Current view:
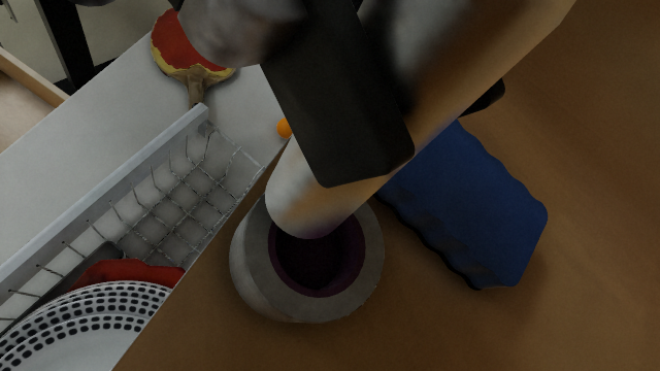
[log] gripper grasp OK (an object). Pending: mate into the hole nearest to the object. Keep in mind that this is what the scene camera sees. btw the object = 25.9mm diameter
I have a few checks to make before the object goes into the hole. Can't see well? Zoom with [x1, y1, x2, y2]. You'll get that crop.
[160, 0, 530, 370]
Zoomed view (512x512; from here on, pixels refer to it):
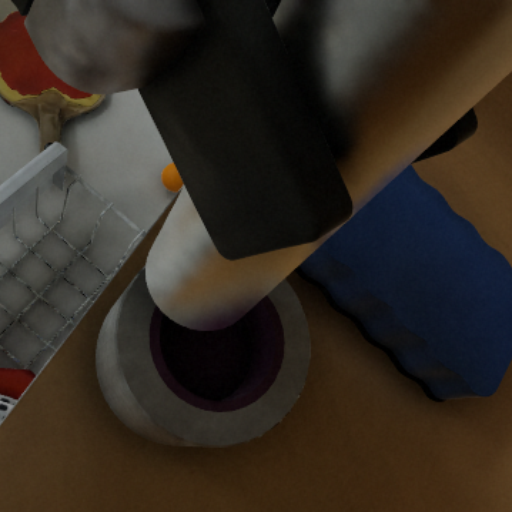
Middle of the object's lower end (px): (199, 279)
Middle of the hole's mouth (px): (219, 337)
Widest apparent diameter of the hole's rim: 124 px
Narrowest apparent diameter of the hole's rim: 114 px
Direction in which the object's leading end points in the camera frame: [-0.37, 0.44, 0.82]
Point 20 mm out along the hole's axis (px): (251, 321)
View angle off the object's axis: 30.4 degrees
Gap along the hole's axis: 10.1 mm
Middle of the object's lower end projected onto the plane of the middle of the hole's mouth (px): (186, 290)
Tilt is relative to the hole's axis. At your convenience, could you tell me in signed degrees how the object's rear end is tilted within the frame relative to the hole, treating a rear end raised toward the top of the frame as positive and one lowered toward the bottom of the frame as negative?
+8.5°
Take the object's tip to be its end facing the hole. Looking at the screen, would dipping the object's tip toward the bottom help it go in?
No
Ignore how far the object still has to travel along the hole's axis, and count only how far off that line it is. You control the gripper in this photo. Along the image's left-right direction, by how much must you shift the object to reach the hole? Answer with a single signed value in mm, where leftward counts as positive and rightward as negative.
-8.8 mm
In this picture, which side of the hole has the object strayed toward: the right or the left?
It has strayed toward the left.
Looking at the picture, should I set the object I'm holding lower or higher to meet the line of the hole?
lower
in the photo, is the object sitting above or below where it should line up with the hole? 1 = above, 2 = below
1
